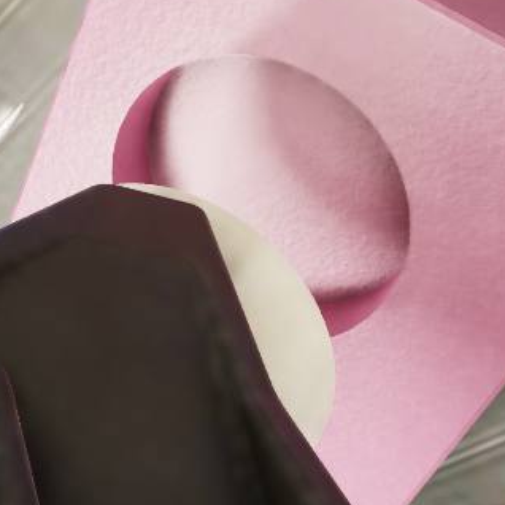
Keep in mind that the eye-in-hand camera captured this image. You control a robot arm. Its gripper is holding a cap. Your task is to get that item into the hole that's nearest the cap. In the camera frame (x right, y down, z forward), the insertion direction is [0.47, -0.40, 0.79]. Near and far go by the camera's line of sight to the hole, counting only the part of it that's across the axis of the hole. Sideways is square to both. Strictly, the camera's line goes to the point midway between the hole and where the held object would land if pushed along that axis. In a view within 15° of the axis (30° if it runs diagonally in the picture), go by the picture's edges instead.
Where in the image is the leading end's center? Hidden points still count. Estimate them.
(168, 339)

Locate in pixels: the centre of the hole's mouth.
(251, 206)

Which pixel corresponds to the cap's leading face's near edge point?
(263, 233)

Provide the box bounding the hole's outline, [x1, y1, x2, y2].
[112, 54, 410, 344]

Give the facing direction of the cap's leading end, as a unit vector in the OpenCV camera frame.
[0.46, -0.41, 0.79]

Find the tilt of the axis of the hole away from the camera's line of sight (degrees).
34

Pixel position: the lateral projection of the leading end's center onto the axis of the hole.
(164, 302)

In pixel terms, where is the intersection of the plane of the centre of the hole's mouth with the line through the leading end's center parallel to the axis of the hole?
(253, 239)

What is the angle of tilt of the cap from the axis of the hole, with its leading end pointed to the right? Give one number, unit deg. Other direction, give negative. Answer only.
-1

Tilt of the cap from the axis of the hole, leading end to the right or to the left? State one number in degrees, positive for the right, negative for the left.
-1

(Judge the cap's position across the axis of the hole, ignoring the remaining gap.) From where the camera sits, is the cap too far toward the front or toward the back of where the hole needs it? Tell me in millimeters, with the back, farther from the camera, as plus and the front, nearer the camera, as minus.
+3.9 mm

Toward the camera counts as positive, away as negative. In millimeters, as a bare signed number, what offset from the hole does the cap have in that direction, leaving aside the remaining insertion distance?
-3.9
